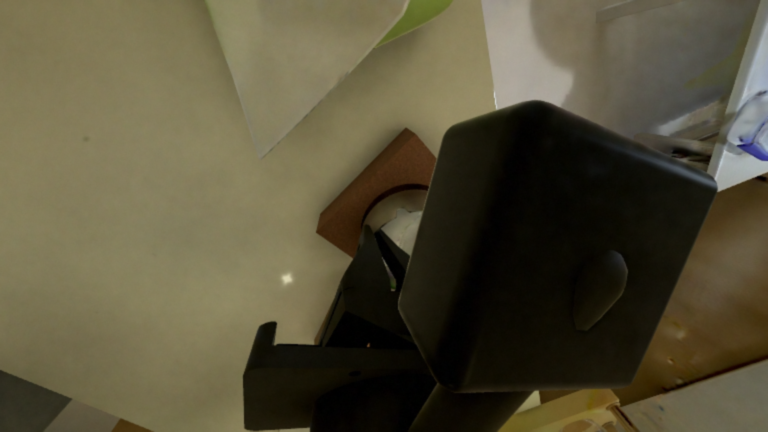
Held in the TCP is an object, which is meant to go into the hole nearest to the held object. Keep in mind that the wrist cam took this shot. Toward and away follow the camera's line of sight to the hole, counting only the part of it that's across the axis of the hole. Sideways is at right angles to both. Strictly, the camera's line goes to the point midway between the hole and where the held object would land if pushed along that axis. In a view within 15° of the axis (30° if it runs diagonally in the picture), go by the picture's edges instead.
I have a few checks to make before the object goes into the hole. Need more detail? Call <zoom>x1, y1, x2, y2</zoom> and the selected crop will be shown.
<zoom>320, 140, 470, 290</zoom>
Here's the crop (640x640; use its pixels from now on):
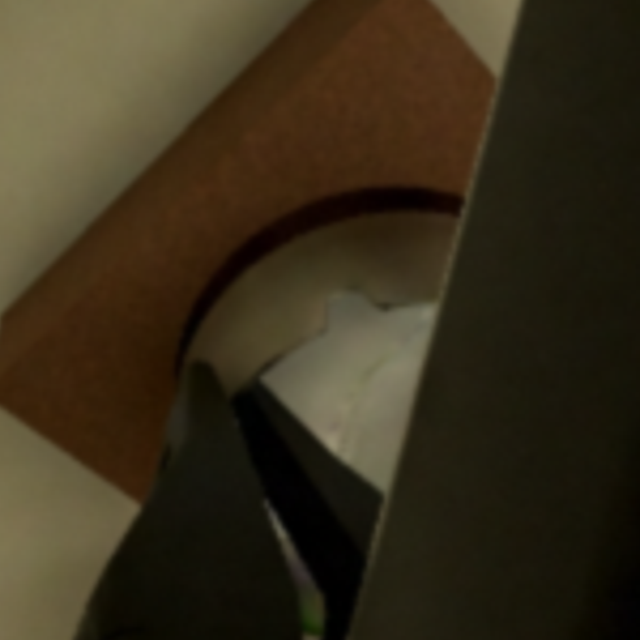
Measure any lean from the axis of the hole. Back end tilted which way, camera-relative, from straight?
Away from the camera.
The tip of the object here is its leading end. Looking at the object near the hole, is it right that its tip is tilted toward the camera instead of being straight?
Yes
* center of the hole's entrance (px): [375, 375]
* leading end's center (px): [378, 388]
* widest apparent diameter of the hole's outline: 403 px
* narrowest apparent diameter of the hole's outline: 334 px
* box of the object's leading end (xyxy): [177, 208, 572, 533]
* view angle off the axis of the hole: 33.8 degrees
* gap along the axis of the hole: 5 mm
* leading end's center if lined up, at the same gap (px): [381, 388]
